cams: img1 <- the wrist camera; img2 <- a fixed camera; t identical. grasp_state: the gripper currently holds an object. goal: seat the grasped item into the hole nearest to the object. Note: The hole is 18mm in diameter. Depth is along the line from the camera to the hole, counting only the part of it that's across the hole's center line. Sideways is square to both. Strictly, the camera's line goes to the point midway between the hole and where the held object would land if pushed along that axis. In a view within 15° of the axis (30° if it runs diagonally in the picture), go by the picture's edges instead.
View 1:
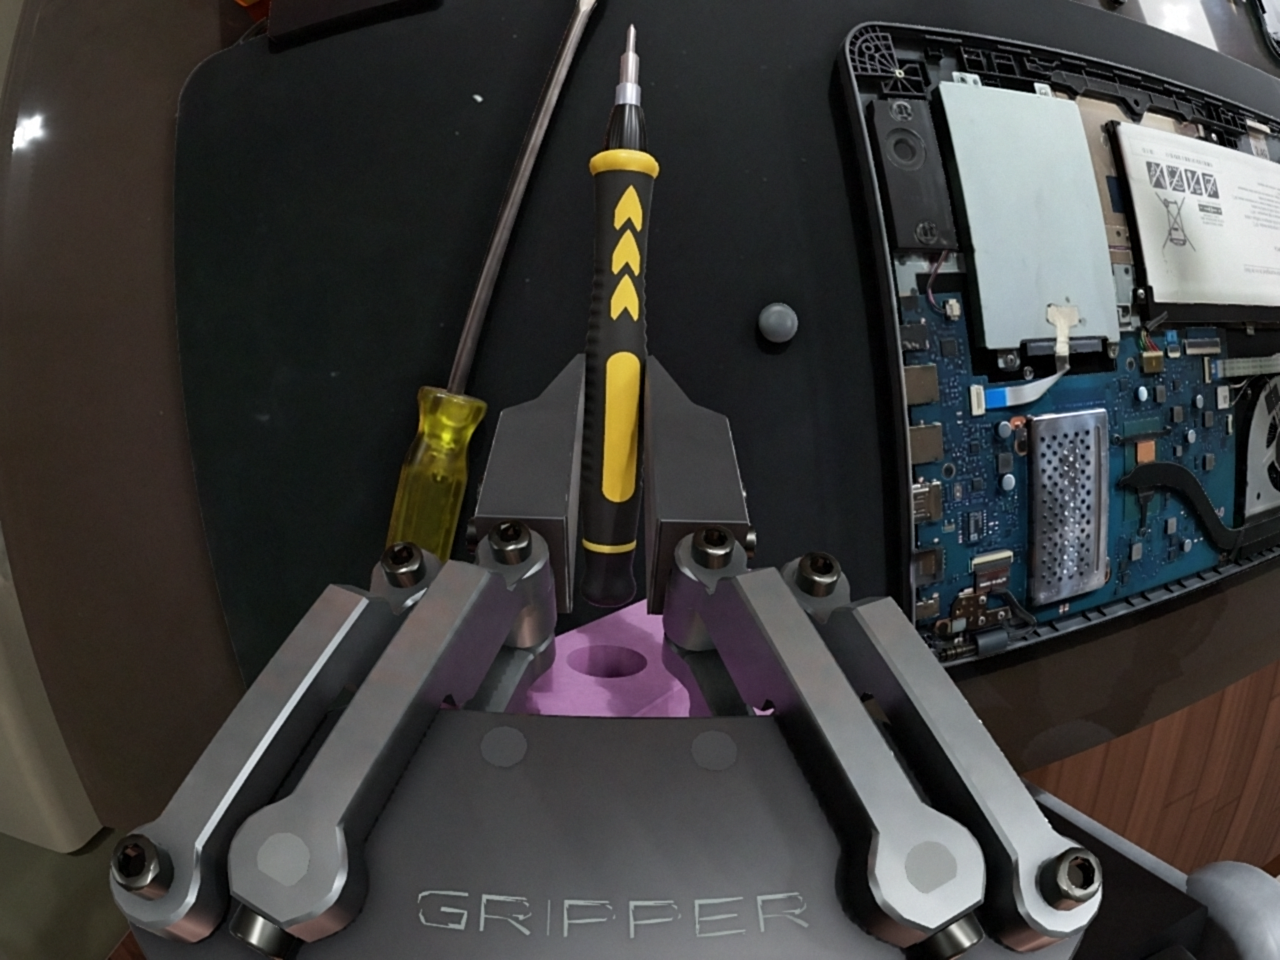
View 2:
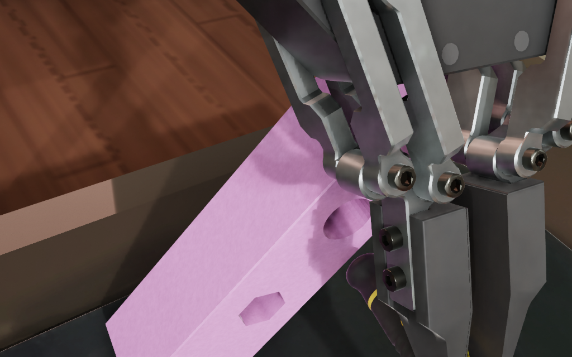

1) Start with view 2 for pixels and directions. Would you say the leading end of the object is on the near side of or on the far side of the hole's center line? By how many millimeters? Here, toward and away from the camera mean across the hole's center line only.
Far side, 8 mm
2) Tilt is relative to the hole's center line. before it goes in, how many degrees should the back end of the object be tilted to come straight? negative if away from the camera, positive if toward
-3°
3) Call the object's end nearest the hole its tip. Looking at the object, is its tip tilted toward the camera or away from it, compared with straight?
away
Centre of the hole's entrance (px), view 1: (606, 660)
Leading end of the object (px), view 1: (607, 599)
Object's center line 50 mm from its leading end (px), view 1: (614, 380)
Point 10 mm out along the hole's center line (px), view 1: (608, 618)
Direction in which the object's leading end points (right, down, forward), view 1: [-0.04, 0.98, 0.21]
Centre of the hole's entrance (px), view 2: (348, 219)
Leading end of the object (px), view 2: (360, 264)
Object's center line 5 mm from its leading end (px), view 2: (368, 275)
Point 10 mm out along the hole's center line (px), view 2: (364, 242)
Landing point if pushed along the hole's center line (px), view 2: (342, 239)
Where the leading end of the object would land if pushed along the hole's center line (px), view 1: (605, 643)
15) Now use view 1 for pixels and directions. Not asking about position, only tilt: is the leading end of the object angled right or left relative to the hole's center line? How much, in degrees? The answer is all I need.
Right, 1°
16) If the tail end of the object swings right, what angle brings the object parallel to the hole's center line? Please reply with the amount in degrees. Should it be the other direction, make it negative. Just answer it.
1
